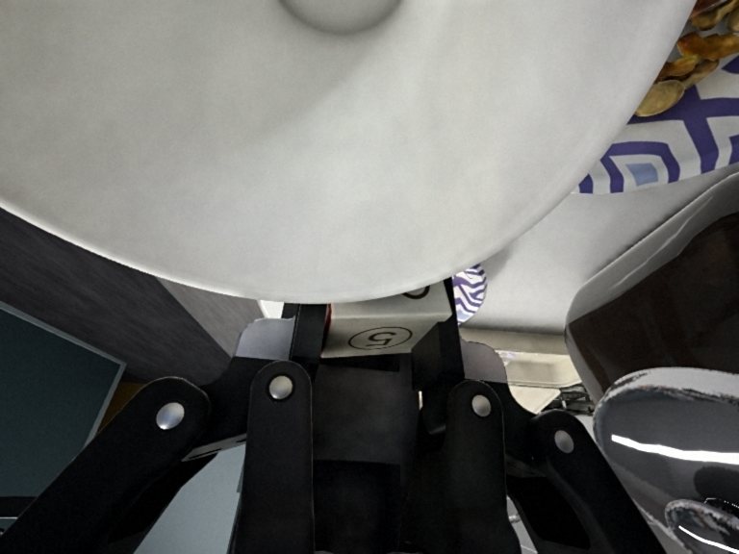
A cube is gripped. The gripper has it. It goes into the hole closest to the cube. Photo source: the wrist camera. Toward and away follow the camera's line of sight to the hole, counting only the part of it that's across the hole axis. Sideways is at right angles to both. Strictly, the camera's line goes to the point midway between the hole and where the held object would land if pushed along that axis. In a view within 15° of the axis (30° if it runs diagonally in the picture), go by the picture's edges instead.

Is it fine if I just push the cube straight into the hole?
No. Roll the cube 10° clockwise, as seen from its rear end. Then push it straight in.

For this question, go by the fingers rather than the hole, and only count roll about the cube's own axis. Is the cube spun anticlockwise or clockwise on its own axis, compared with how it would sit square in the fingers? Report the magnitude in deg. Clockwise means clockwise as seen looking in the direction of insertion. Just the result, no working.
10° anticlockwise
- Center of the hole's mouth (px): [358, 324]
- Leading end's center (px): [363, 312]
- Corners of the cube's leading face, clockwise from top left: [316, 273], [397, 274], [413, 352], [320, 358]
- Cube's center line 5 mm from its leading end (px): [366, 305]
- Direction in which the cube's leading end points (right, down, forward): [-0.21, 0.51, 0.83]
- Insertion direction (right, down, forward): [-0.21, 0.51, 0.84]
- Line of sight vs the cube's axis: 27°
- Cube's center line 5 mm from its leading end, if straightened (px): [366, 305]
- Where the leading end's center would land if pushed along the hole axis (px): [357, 324]
